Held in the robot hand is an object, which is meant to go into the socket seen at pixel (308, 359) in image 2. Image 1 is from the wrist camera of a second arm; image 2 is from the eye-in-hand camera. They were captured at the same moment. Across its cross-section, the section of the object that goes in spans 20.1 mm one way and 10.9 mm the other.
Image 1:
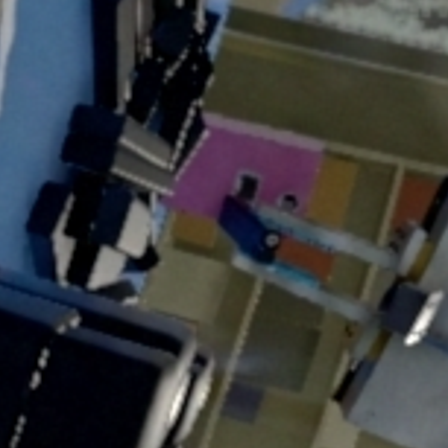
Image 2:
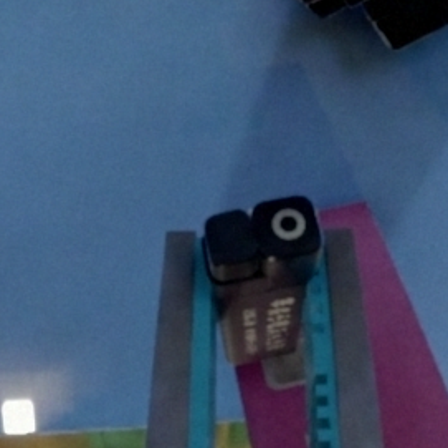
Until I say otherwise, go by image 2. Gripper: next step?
Tilt the object's tail end 4° to the left and 22° away from the viewer, pivoting on its leading end. Move the object 1.24 cm to the right and 0.52 cm toward the viewer. Then guide it straight in.

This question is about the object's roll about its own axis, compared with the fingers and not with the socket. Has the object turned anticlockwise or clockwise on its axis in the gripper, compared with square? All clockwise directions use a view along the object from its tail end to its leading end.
Anticlockwise

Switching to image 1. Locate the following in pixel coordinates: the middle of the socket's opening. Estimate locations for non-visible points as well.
(245,192)

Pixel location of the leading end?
(228,210)

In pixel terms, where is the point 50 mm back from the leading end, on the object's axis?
(253,234)

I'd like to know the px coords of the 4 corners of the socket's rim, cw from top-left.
(240,172), (260,177), (250,212), (230,207)

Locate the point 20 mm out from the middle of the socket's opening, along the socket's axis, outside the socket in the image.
(241,199)

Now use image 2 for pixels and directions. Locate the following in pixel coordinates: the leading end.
(259,341)

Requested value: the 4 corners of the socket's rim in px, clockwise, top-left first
(266,350), (339,332), (351,367), (275,386)

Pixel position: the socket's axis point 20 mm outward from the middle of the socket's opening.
(303,315)

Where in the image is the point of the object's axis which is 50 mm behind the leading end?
(259,283)

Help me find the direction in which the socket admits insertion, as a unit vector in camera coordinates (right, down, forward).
[0.18, 0.59, 0.79]

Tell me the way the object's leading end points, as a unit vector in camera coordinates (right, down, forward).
[0.06, 0.26, 0.96]

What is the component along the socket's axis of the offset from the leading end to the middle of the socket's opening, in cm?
0.48 cm

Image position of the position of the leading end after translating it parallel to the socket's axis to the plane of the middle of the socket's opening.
(261,351)

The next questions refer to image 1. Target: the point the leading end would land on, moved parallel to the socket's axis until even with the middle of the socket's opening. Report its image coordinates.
(229,208)
